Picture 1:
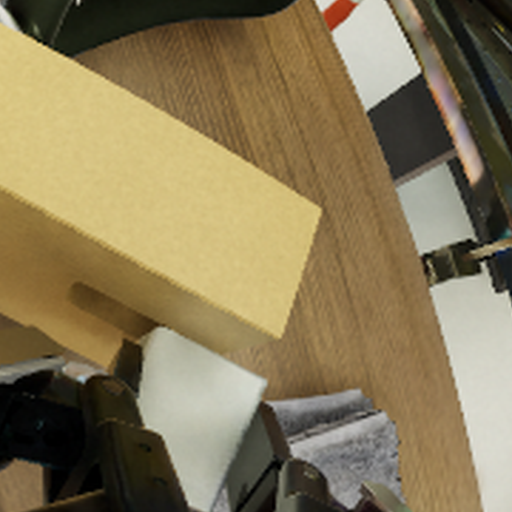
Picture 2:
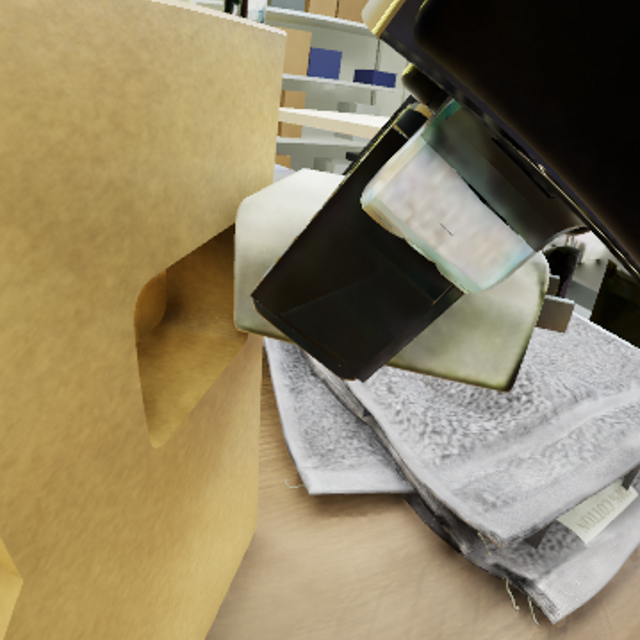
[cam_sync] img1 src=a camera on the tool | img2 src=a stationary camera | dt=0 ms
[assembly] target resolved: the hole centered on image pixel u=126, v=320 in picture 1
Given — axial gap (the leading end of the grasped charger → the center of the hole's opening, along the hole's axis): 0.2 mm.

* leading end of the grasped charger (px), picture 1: (203, 355)
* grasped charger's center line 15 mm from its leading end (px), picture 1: (185, 400)
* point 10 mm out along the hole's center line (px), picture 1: (113, 349)
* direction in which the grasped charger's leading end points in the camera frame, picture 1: [0.39, -0.84, 0.37]
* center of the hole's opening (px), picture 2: (207, 320)
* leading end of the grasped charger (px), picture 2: (266, 241)
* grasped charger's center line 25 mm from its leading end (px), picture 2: (394, 267)
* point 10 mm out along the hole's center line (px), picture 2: (268, 334)
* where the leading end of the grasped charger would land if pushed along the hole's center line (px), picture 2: (265, 241)
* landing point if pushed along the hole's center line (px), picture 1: (203, 354)

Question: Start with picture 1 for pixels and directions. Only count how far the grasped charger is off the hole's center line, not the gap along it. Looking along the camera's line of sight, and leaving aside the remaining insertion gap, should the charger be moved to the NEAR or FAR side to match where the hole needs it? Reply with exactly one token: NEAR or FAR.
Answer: NEAR

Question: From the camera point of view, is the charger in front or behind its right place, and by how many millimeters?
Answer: Behind, 1.8 mm

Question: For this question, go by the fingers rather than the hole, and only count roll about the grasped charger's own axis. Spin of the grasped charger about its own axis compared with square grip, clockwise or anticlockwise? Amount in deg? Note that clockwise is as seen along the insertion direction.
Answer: 7.2 degrees clockwise

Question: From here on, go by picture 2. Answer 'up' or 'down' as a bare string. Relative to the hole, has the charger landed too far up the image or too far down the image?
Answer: up

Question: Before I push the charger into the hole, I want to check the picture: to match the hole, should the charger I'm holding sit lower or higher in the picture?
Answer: lower
